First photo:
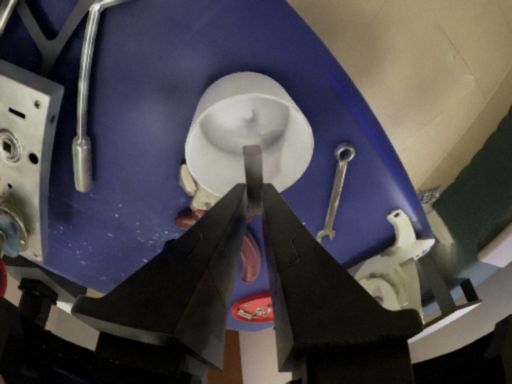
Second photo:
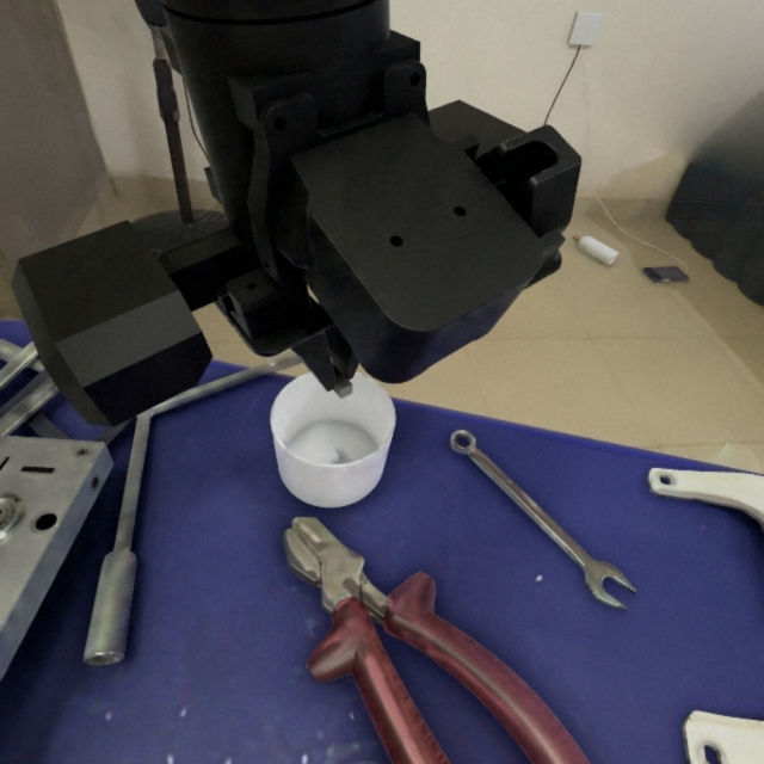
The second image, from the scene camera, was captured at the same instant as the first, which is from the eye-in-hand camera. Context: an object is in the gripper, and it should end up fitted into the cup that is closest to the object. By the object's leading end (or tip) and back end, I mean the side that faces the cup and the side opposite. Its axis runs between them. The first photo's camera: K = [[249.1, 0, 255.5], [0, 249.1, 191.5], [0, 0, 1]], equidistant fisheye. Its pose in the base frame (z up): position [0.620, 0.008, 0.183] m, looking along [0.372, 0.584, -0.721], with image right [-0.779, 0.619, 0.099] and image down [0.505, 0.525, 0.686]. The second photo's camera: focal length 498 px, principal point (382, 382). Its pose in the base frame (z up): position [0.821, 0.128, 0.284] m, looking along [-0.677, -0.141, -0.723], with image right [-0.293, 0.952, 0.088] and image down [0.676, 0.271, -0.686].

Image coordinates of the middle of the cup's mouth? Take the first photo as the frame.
(250, 155)
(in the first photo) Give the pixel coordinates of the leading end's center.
(253, 177)
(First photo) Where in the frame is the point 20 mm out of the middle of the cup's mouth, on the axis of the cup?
(254, 180)
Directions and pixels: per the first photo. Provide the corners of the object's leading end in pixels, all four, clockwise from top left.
(241, 145), (260, 143), (262, 203), (247, 205)
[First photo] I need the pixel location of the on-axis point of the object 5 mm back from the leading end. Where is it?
(254, 185)
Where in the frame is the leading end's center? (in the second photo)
(328, 376)
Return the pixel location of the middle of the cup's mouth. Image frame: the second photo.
(334, 413)
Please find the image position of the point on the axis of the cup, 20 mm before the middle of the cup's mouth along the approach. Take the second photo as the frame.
(334, 388)
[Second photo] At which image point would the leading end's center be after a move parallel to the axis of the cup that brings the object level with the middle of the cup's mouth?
(327, 407)
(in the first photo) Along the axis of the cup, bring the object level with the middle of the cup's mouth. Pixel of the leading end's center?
(248, 146)
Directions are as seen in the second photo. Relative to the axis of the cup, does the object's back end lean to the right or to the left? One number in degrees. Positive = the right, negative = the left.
-0.1
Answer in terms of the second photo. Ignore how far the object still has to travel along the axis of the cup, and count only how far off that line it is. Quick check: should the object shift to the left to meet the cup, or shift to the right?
It should shift to the right.
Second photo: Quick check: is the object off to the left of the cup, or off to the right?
It's off to the left.
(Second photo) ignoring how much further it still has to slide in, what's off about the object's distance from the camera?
it's too far
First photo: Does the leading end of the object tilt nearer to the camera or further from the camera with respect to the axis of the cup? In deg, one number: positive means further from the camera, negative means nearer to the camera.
0.9
